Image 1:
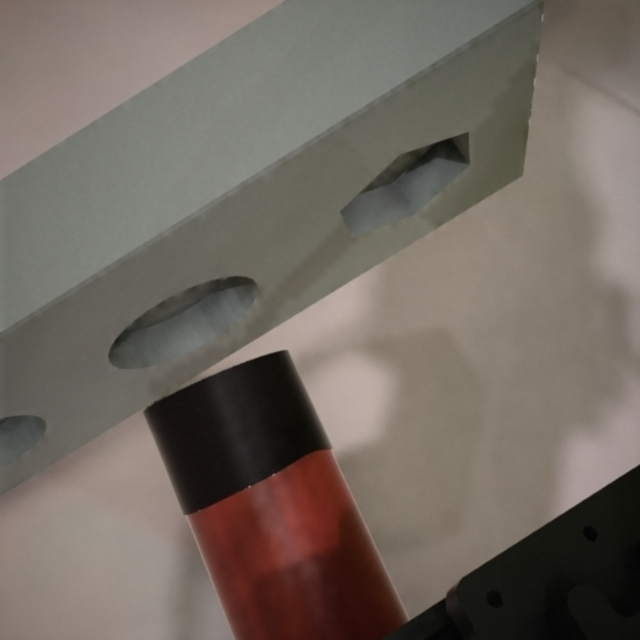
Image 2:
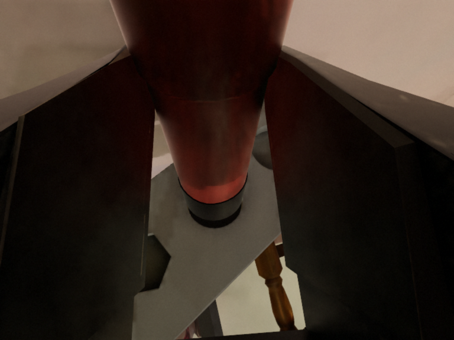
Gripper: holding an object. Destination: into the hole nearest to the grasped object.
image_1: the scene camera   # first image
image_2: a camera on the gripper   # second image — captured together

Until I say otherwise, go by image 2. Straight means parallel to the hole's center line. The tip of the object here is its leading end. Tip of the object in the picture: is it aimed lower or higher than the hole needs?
lower

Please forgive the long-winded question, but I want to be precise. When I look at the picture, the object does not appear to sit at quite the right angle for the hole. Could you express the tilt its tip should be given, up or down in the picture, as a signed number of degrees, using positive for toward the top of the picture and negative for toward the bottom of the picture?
+12°

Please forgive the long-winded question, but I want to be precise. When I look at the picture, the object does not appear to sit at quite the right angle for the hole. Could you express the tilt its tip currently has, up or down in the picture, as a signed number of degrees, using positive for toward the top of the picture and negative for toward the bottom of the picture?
-12°
